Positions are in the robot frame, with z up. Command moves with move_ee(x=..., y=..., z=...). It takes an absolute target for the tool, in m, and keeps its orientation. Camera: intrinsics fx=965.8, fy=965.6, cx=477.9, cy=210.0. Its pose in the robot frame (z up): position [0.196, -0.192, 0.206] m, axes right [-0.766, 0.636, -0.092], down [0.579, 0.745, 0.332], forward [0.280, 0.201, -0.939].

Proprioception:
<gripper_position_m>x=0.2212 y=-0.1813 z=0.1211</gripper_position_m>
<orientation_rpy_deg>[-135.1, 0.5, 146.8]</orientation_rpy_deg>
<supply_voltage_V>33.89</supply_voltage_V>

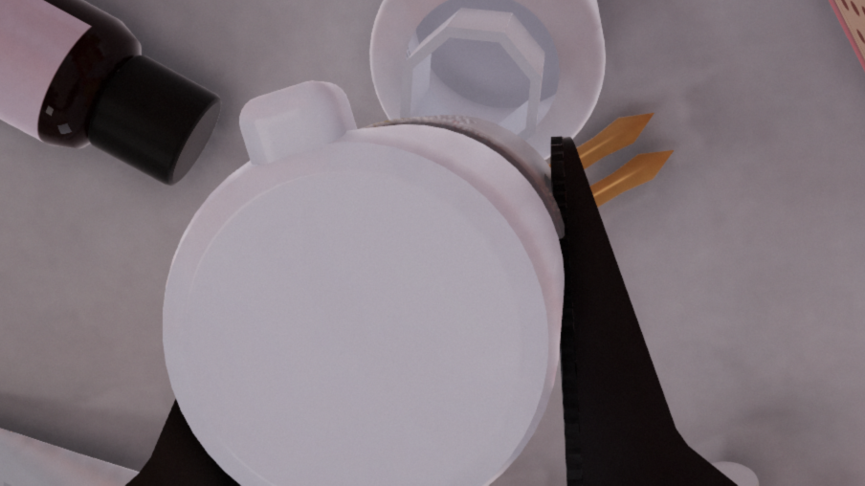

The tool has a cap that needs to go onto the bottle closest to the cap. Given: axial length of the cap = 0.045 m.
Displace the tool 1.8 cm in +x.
move_ee(x=0.2392, y=-0.1813, z=0.1211)
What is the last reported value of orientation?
[-135.1, 0.5, 146.8]
